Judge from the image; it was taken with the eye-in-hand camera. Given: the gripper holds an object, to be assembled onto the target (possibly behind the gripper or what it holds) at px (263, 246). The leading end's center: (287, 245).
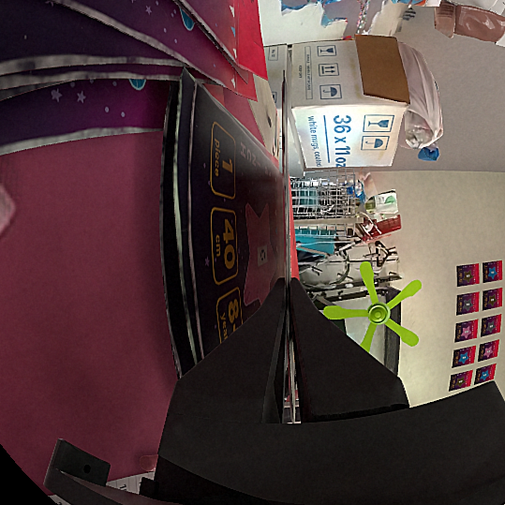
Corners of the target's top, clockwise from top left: (202, 80), (283, 174), (288, 304), (222, 423)
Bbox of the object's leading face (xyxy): [281, 69, 290, 426]
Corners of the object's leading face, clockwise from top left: (281, 69), (286, 170), (290, 309), (290, 426)
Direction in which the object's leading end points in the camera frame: [-1.00, 0.02, -0.03]
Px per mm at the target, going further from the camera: 0.3
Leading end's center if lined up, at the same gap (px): (288, 245)
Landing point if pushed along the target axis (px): (260, 246)
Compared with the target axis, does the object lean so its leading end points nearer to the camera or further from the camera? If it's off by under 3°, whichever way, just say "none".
Nearer
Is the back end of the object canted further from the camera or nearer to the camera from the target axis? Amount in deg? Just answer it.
Further, 8.5°
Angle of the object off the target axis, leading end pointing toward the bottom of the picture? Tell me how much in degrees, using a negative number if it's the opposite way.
-0.3
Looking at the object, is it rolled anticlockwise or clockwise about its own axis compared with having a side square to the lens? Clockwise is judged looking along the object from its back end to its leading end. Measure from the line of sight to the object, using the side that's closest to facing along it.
Anticlockwise
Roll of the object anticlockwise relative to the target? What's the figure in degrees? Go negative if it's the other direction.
-0.4
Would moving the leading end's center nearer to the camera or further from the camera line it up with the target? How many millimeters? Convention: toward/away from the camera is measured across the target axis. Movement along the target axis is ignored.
Hard to tell from this view: somewhere between 5 mm further and 20 mm further. A closer look or another angle would help.
